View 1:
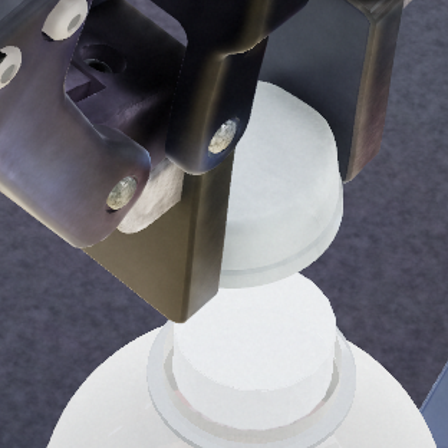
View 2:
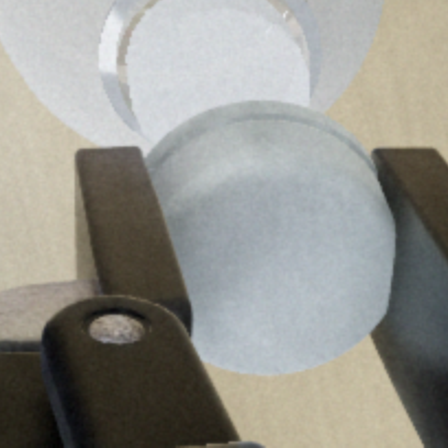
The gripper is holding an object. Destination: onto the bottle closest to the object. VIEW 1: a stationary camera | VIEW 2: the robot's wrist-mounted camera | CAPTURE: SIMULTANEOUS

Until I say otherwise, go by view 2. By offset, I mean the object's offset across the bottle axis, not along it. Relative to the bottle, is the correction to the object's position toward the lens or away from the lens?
Toward the lens
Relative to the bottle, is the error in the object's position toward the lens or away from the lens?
Away from the lens
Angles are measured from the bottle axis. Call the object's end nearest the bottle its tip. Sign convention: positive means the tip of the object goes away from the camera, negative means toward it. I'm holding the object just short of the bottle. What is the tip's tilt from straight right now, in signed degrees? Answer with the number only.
-5
